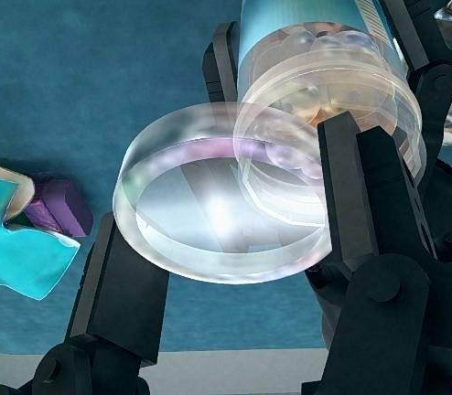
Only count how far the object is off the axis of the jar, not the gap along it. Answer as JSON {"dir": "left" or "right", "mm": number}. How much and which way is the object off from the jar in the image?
{"dir": "left", "mm": 26.4}
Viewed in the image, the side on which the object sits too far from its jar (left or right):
Left
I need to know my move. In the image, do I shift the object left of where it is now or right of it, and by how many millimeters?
Right of it, 26.4 mm
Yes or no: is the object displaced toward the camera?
Yes
